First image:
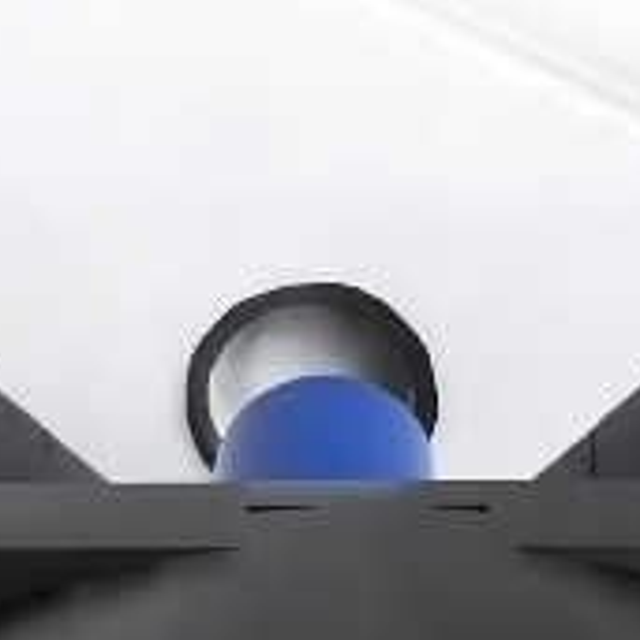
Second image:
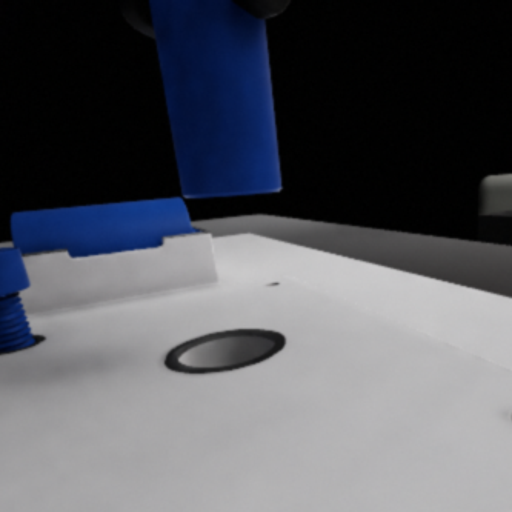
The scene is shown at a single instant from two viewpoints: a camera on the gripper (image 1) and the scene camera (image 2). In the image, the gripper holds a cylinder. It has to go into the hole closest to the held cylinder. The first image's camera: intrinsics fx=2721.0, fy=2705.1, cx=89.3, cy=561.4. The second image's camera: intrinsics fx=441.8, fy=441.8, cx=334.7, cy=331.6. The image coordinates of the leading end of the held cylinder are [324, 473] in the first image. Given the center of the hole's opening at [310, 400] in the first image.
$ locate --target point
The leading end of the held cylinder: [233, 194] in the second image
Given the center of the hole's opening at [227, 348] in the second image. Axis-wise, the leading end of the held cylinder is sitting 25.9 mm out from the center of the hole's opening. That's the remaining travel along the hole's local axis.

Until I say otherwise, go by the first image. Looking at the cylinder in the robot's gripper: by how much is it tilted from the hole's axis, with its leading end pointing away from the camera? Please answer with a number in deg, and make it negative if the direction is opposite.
0.5
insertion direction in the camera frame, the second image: [0.08, 0.94, 0.33]
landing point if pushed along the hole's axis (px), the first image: [331, 340]
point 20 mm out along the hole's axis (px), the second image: [207, 234]
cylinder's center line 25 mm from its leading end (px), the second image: [209, 18]
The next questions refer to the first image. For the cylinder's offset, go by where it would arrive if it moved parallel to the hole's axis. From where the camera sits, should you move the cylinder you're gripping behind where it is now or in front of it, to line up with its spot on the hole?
Behind
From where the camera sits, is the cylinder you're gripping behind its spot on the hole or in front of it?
In front
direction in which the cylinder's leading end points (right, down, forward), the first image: [0.08, -0.45, 0.89]
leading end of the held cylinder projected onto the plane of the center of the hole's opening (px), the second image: [255, 339]
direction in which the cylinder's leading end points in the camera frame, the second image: [0.07, 0.94, 0.33]
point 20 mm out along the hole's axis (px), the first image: [303, 503]
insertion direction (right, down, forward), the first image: [0.10, -0.45, 0.89]
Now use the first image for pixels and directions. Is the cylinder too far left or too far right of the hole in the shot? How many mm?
Right, 1.4 mm
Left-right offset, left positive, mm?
-1.4 mm
